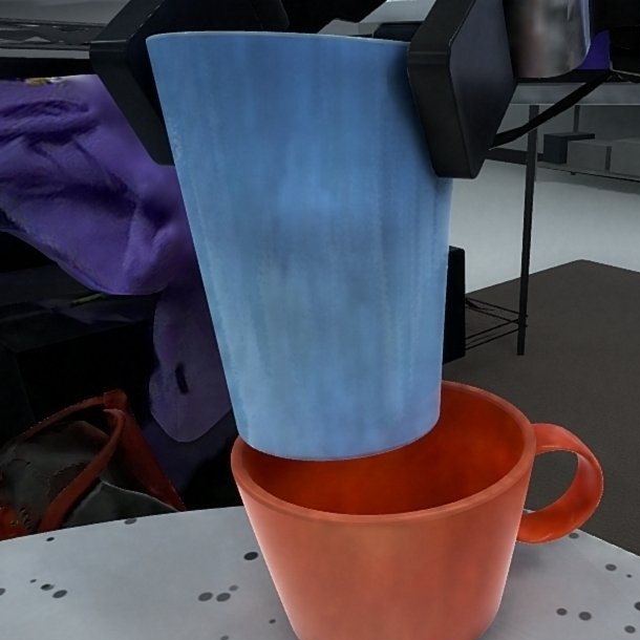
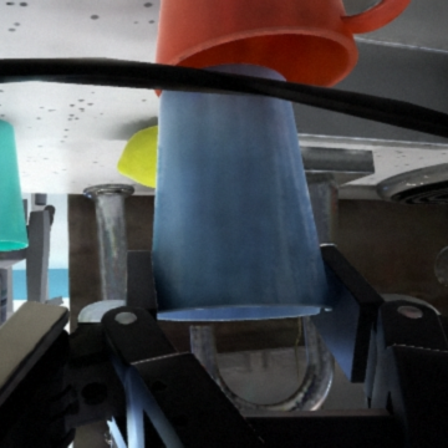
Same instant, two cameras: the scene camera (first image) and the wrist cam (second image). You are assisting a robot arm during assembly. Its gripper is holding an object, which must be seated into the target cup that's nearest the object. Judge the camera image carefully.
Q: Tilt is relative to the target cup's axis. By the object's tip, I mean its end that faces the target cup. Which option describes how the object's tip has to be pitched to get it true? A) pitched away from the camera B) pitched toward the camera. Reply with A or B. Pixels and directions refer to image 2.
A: B
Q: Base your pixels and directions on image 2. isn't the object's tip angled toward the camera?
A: no
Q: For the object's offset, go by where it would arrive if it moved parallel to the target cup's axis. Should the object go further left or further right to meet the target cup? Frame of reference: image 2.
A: right
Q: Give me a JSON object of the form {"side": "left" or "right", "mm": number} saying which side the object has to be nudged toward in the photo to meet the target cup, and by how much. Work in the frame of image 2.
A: {"side": "right", "mm": 9.0}
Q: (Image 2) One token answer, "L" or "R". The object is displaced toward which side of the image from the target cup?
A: L
